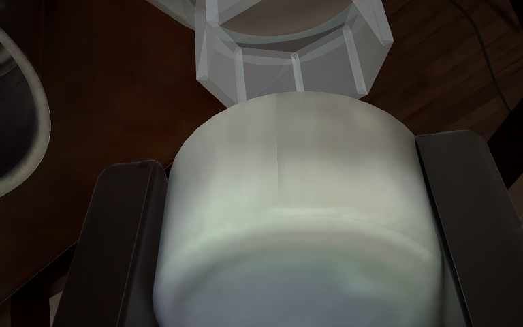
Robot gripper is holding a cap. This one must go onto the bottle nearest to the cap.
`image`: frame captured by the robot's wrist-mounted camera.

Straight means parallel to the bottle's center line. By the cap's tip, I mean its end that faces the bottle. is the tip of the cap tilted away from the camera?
yes

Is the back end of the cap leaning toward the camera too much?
Yes

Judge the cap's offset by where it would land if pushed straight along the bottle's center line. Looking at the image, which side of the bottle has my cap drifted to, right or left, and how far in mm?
Left, 2 mm

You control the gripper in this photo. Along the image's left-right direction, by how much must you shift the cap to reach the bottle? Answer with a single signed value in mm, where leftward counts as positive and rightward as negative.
-2 mm

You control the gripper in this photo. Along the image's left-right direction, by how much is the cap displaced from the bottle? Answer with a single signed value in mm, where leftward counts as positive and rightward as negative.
+2 mm

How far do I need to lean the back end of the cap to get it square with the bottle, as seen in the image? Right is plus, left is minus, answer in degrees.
4°

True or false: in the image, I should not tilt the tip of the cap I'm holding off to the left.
False

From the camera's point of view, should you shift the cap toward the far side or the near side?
The near side

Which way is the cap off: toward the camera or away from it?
Away from the camera, 5 mm.

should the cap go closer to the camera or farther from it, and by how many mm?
closer to the camera, 5 mm
